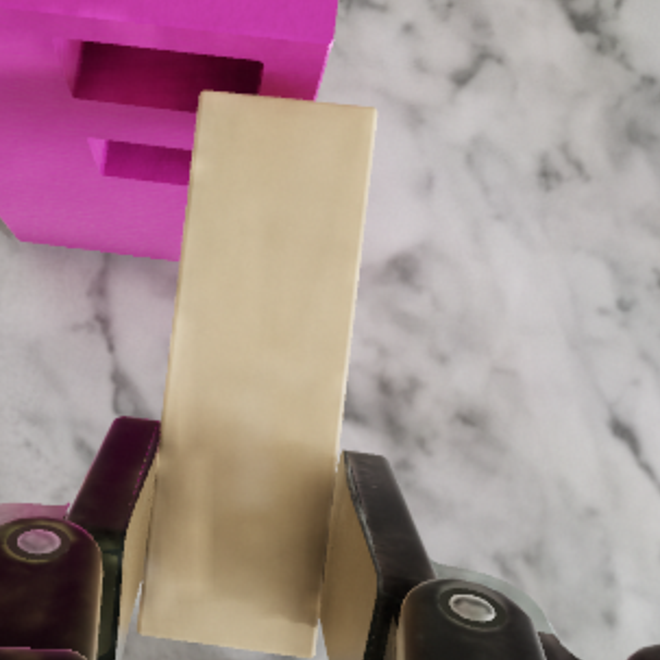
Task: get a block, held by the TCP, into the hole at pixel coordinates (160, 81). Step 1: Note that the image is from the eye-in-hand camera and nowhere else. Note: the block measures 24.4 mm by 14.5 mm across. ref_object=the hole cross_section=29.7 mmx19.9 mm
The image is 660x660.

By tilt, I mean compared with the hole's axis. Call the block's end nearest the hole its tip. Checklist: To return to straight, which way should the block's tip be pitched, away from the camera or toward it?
The tip should be pitched 9° away from the camera.

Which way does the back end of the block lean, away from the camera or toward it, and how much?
Away from the camera, 9 degrees.

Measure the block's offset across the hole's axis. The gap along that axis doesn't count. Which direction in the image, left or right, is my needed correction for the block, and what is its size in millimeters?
Left, 18.7 mm

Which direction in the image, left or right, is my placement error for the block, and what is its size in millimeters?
Right, 18.7 mm

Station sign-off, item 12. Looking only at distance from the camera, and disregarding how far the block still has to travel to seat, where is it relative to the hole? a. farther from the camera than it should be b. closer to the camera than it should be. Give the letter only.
b
